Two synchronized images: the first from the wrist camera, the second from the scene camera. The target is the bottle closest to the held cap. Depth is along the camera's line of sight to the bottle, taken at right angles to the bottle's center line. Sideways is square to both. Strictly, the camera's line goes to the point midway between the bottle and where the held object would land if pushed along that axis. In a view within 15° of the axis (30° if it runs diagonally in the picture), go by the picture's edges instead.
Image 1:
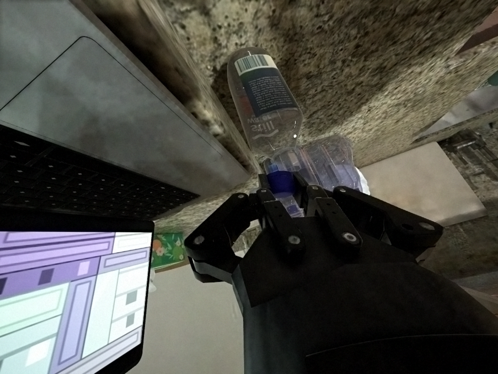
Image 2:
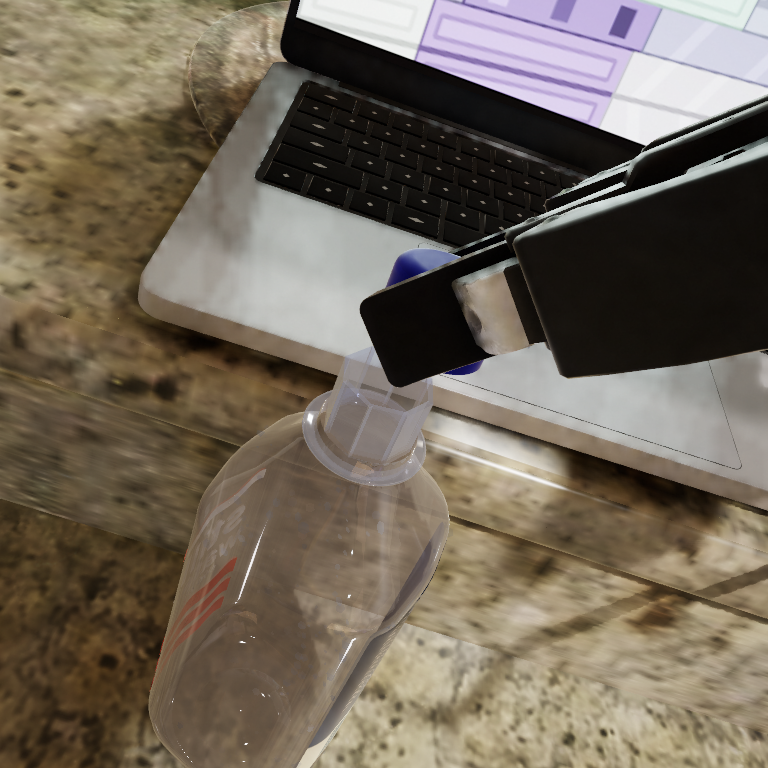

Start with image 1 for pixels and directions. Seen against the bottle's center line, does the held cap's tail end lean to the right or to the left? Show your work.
Leading end at (278, 176)
20 mm back along its center line: (280, 194)
If it were straight, that would be at (285, 193)
The difference has a component of 4.4 px to the left
At about 1.01 px/mm, that's 4.4 / 1.01 = 4.4 mm
Its tail end leans asin(4.4 / 20) = 13° that way, so its leading end points to the right
Answer: left
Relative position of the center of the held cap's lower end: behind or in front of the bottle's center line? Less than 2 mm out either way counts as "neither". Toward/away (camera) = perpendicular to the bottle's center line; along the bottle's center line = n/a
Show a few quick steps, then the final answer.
Image 1: leading end at (278, 176), bottle at (291, 171)
Image 2: leading end at (426, 343), bottle at (389, 380)
Let g be the gap along the axis, d the offset away from image 1's camera, and s the offset to the right in image 1
s ≈ -14.2 mm
In image 1 it looks 0.0 mm out along the axis: 0.93 g + 0.37 d + 0.02 s = 0.0
In image 2 it looks 5.0 mm across the axis (right is positive): -0.99 d + 0.17 s = 5.0
Solving: g = 3.3 mm, d = -7.5 mm
Answer: in front
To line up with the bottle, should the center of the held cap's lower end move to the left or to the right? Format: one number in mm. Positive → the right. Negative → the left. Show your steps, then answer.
Leading end at (278, 176), bottle at (291, 171)
Gap along the axis ≈ 3.2 mm
Pushed straight on, it lands at (277, 173)
Its miss has a component of 13.7 px to the left
Scale that way ≈ 0.97 px/mm
Offset = 13.7 / 0.97 = 14.1 mm
Answer: 14.1
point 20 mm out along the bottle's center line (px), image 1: (298, 187)
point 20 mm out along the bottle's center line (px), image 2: (416, 316)
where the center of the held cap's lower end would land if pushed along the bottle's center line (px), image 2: (422, 353)
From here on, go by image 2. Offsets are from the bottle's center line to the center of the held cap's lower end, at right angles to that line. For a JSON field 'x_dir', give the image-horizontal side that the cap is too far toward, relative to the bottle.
right
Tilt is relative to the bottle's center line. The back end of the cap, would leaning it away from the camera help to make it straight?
No
